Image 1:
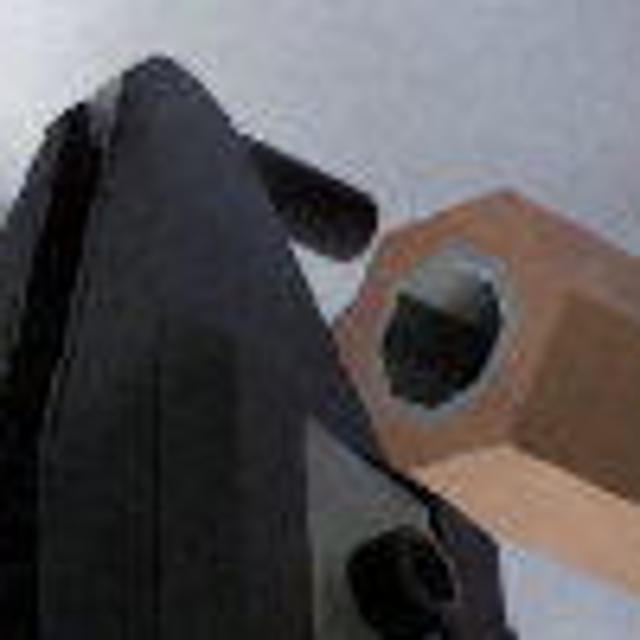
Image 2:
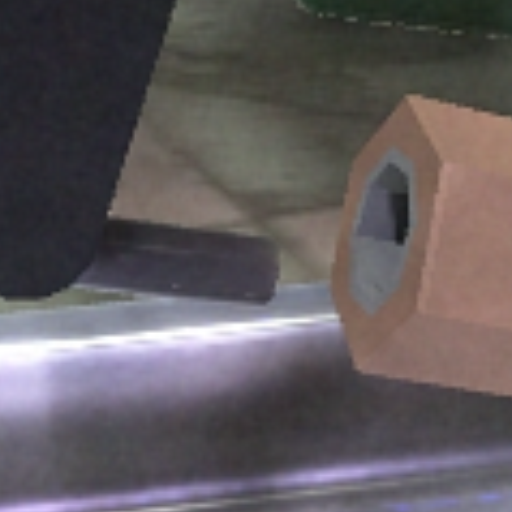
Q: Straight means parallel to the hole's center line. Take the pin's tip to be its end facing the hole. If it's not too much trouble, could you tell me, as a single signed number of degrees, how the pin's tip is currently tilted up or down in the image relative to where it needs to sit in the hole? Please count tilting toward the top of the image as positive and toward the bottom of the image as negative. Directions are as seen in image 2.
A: +3°
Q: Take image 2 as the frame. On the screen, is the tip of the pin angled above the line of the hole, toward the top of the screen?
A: Yes
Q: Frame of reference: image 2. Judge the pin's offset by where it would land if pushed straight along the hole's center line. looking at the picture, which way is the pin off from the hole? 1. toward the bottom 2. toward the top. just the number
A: 1
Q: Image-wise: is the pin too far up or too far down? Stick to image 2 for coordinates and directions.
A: Too far down
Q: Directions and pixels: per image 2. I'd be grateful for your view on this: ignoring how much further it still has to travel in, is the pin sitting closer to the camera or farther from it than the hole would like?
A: farther
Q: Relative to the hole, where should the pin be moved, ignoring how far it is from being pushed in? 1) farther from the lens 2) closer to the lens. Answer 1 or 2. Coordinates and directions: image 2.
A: 2
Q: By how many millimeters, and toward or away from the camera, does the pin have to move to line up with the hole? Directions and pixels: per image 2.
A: 2 mm toward the camera.
